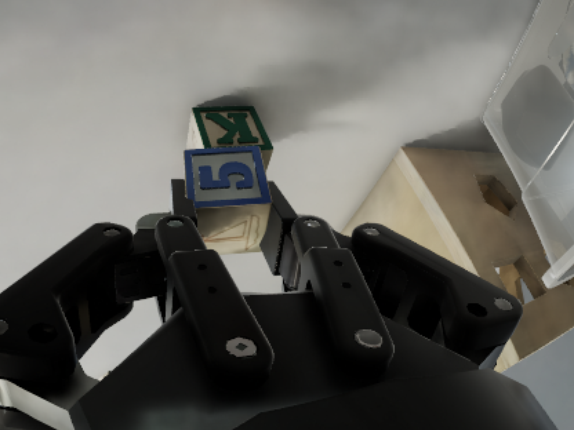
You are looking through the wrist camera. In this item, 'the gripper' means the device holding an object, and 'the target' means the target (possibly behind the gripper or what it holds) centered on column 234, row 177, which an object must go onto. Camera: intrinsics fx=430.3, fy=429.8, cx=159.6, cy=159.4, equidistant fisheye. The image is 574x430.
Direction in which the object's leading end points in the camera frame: [0.00, -0.71, 0.70]
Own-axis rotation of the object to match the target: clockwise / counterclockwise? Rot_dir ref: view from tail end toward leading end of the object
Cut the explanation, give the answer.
Clockwise
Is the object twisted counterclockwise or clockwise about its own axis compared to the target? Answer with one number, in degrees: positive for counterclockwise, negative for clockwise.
+7.7
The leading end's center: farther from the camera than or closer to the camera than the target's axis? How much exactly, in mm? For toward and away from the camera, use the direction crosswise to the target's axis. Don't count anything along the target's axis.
Closer, 7.5 mm
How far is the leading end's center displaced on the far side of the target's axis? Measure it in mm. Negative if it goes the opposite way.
-7.5
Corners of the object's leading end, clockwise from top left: (182, 148), (259, 144), (252, 196), (185, 199)
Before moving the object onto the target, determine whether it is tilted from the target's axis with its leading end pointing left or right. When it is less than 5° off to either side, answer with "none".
Right
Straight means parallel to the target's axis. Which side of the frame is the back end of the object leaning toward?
Left
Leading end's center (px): (220, 174)
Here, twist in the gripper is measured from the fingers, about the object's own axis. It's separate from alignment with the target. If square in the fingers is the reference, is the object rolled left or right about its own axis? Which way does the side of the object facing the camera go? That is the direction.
Left
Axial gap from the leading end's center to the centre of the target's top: 2.3 mm
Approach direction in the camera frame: [-0.14, -0.70, 0.70]
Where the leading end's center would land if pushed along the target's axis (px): (219, 170)
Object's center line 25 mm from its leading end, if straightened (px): (235, 222)
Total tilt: 7.7°
